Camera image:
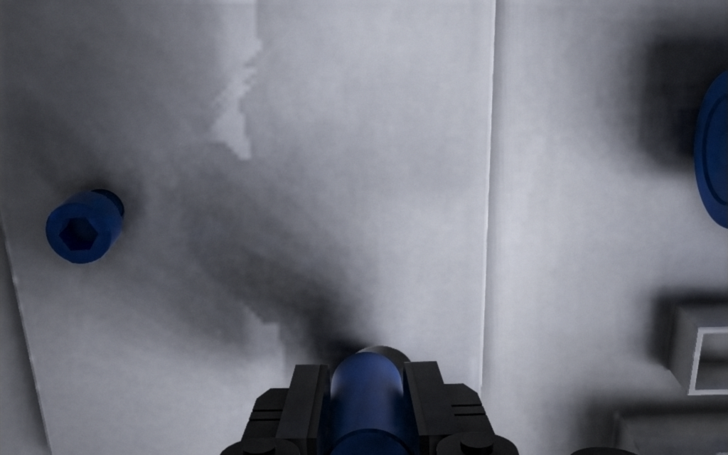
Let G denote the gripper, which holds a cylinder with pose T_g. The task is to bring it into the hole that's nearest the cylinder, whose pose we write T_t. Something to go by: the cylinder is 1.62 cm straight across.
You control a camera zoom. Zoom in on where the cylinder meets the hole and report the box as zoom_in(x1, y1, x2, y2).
zoom_in(270, 255, 470, 455)
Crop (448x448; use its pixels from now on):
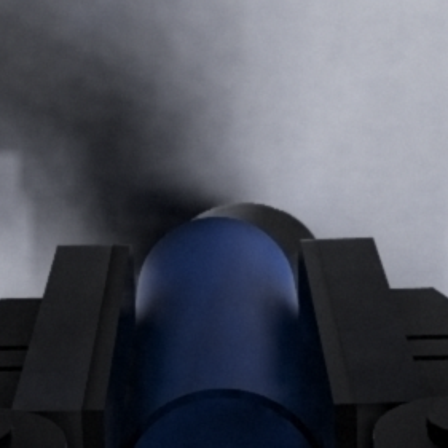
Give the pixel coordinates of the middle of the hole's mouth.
[244, 274]
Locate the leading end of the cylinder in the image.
[216, 292]
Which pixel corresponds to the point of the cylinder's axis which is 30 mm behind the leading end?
[219, 400]
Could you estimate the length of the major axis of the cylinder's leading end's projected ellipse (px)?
157 px
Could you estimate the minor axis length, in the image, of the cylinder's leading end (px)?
152 px
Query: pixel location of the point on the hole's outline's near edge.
[242, 203]
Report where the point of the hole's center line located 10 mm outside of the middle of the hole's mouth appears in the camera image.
[246, 329]
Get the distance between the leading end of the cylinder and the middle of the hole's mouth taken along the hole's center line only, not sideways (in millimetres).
3.0 mm
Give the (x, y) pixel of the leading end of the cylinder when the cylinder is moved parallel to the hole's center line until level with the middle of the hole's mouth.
[216, 276]
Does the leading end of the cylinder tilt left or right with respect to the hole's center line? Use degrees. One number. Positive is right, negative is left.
-1
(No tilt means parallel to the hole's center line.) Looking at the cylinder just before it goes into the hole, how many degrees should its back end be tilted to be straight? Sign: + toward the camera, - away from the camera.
-15°
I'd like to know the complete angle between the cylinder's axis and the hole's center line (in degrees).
15 deg
